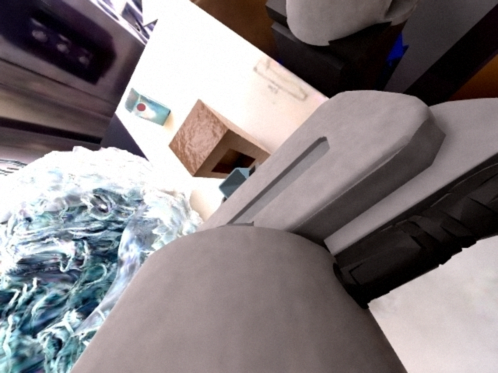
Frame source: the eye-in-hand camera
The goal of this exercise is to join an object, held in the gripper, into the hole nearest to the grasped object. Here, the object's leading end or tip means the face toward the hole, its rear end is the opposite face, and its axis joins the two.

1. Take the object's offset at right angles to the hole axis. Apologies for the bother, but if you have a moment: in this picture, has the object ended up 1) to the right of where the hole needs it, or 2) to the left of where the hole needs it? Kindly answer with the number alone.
2
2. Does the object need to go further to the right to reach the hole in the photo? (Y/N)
Y
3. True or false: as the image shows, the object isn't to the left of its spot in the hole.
False
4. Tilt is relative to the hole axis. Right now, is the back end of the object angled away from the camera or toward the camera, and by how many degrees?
Away from the camera, 6 degrees
